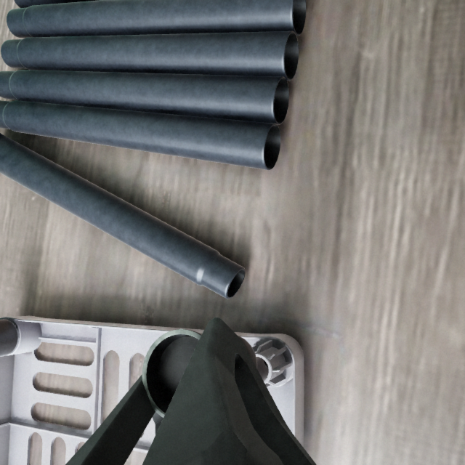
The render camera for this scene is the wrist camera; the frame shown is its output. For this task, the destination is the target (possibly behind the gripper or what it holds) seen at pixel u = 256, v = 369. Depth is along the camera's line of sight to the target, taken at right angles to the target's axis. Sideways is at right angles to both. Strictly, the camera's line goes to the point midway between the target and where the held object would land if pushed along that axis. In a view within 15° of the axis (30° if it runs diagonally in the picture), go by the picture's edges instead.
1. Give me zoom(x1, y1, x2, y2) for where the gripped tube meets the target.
zoom(160, 280, 310, 430)
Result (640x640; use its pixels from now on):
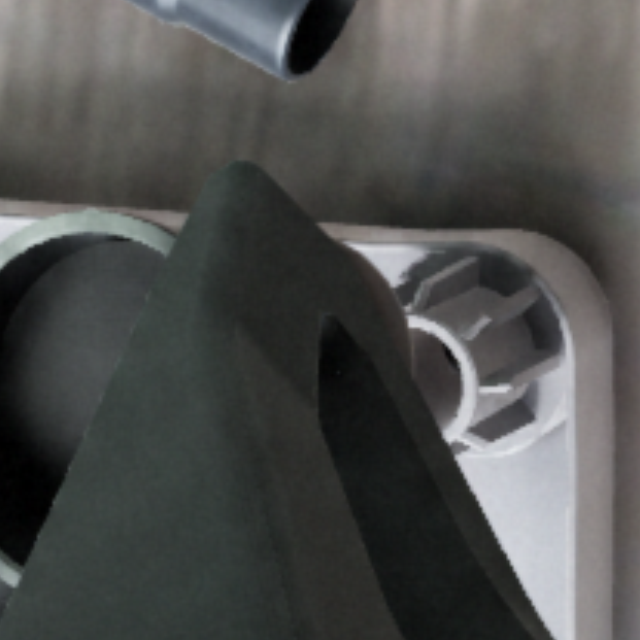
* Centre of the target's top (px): [410, 383]
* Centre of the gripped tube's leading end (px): [302, 357]
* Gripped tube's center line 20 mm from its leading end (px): [207, 380]
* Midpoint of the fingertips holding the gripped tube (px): [145, 313]
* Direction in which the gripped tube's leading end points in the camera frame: [0.38, 0.18, 0.91]
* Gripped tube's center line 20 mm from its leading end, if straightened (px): [207, 402]
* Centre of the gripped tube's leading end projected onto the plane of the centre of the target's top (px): [410, 306]
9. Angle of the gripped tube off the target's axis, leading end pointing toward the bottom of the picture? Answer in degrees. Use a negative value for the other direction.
5
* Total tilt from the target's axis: 5°
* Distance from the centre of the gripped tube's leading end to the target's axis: 7.8 mm
